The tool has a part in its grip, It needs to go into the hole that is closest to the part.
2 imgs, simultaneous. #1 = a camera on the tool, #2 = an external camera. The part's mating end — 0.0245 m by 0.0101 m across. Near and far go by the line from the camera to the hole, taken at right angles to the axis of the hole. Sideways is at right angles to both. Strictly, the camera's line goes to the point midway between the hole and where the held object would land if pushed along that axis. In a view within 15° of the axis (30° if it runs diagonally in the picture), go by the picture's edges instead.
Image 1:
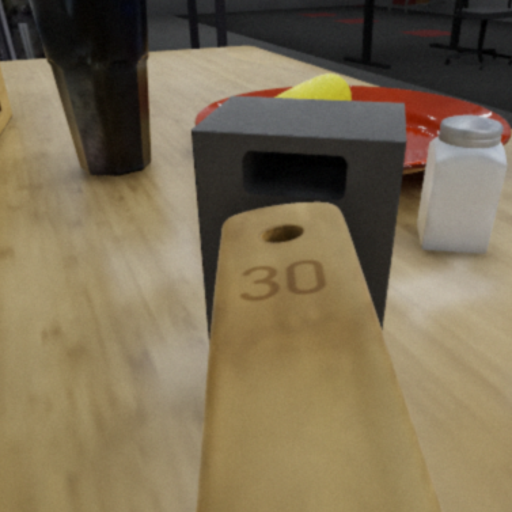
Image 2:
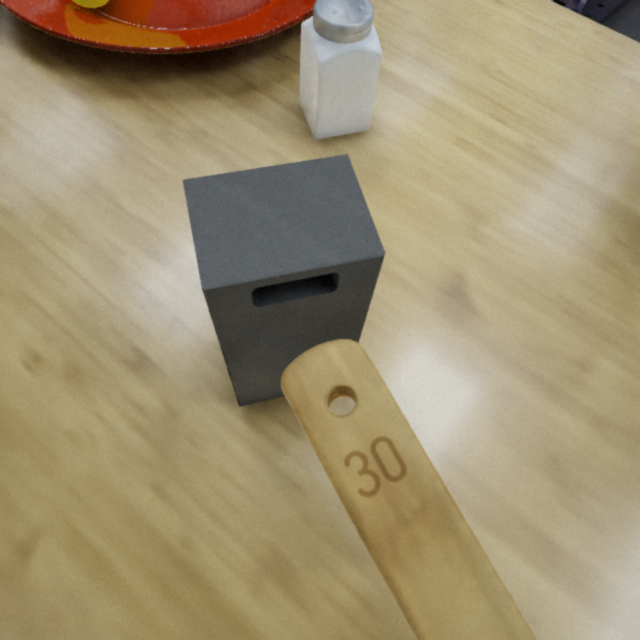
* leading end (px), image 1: (281, 221)
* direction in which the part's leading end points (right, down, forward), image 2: [-0.46, -0.79, 0.40]
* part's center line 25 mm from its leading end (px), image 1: (288, 278)
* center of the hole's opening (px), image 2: (296, 290)
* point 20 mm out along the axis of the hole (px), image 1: (278, 208)
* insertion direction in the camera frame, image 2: [-0.25, -0.87, 0.43]
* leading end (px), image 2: (312, 352)
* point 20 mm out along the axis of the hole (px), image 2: (313, 353)
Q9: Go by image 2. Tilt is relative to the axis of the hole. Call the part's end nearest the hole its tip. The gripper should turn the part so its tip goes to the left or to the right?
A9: So the tip goes to the right.
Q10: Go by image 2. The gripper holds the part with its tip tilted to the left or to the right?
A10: The tip is tilted to the left.
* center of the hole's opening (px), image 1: (293, 175)
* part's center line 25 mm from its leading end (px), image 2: (356, 431)
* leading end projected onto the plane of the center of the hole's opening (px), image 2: (297, 296)
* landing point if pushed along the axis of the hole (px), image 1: (295, 191)
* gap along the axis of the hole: 18.0 mm
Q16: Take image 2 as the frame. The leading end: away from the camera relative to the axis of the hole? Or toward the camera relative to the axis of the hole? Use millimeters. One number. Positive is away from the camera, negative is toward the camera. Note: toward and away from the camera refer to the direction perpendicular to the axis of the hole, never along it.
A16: +4.0
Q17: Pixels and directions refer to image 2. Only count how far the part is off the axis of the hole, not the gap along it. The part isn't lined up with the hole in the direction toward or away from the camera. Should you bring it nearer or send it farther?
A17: Nearer
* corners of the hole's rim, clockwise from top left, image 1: (241, 150), (347, 156), (344, 200), (243, 193)
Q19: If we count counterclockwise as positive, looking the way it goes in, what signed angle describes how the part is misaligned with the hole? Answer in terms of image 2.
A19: 8°
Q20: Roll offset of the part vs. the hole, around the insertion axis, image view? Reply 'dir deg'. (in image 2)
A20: ccw 8
